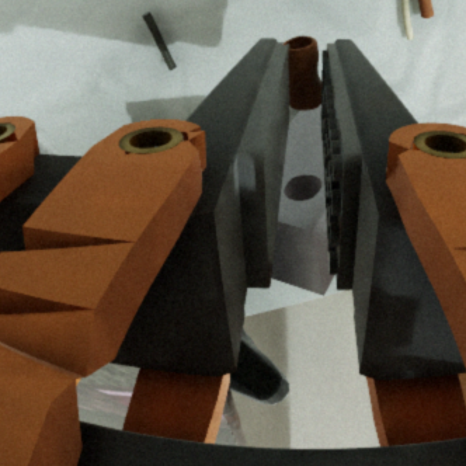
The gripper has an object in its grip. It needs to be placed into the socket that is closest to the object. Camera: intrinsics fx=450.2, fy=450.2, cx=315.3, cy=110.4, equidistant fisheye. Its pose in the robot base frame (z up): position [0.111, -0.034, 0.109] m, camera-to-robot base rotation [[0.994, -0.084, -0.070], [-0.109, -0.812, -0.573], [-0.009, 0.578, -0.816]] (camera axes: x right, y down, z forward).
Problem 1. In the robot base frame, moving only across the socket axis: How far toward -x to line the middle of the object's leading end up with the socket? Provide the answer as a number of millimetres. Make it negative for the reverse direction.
+4.0
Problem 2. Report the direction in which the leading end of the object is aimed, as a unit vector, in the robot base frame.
[-0.02, -1.00, -0.01]
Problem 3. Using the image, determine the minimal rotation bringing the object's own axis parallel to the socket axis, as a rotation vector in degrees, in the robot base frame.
[-1, 0, 1]
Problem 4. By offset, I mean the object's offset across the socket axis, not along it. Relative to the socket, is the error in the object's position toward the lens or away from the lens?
Away from the lens
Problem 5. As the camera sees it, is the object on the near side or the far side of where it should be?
the far side
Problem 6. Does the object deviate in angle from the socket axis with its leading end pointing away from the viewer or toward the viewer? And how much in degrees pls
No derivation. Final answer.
1° away
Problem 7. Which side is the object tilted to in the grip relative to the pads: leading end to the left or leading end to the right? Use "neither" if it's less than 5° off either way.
right
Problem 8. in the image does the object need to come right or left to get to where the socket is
left
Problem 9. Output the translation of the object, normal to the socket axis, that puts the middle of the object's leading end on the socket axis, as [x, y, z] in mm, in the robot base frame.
[-4.0, 0.0, 4.8]
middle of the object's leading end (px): (307, 103)
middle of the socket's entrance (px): (303, 187)
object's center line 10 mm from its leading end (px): (303, 70)
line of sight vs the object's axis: 55°
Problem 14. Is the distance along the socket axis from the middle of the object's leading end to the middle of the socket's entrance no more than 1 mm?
no
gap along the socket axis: 24.9 mm
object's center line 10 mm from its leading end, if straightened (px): (302, 69)
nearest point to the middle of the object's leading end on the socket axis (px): (290, 116)
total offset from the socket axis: 6.2 mm
